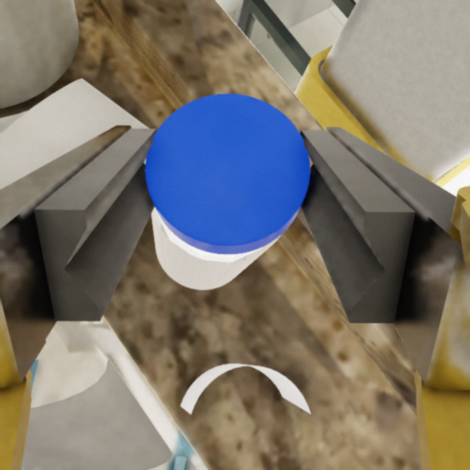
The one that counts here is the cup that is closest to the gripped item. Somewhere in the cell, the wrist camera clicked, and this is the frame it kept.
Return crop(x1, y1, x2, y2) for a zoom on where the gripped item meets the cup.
crop(120, 80, 350, 310)
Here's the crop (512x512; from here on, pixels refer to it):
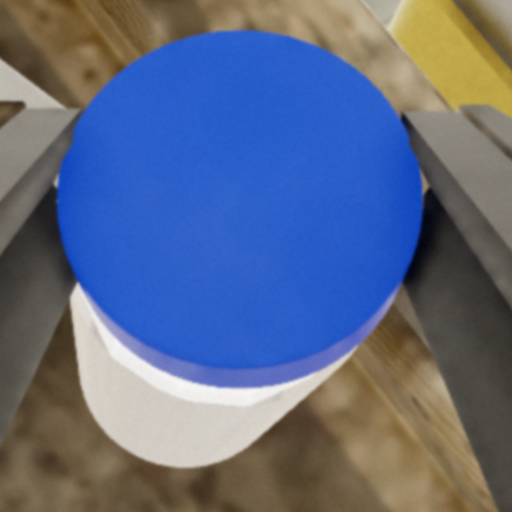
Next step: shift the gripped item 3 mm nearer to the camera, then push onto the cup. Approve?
Not yet. Tilt the gripped item's top 9° to the right and 6° further from the camera, pivoting on its leading end. Then make that move, and slide it straight on.
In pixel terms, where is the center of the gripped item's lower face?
(240, 221)
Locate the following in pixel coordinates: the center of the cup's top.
(226, 256)
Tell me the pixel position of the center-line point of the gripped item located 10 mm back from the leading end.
(240, 190)
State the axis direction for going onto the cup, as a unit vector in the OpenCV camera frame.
[-0.18, 0.30, 0.93]
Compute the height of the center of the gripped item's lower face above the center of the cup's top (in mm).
6 mm
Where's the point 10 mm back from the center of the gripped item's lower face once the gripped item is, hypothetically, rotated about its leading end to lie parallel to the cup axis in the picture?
(254, 187)
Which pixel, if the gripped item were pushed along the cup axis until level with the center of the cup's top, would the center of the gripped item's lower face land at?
(233, 239)
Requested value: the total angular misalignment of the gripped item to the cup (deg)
10°
